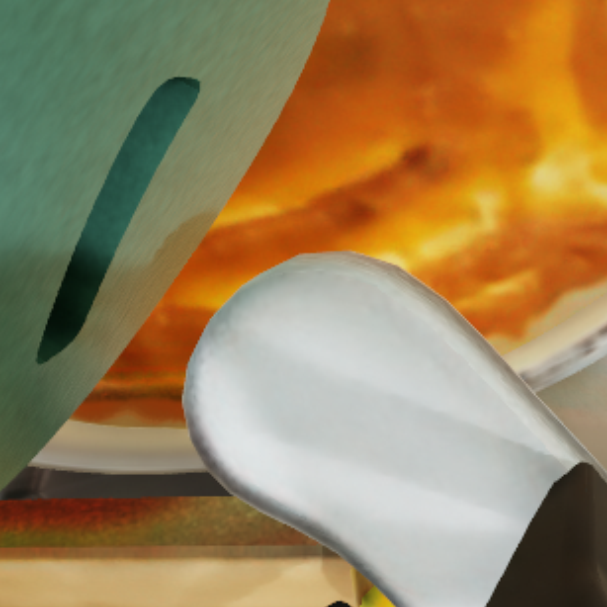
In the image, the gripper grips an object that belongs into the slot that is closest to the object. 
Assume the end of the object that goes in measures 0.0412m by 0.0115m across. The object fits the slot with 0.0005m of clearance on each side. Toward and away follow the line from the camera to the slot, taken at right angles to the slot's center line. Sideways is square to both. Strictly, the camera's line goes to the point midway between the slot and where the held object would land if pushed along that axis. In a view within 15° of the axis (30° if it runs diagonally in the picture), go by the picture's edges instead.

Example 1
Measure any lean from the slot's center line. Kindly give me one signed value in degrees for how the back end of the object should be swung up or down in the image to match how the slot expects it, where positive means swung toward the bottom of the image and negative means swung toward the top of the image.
-12.0°
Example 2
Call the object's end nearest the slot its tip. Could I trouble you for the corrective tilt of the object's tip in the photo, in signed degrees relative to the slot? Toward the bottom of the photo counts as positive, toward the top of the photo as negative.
+12.0°
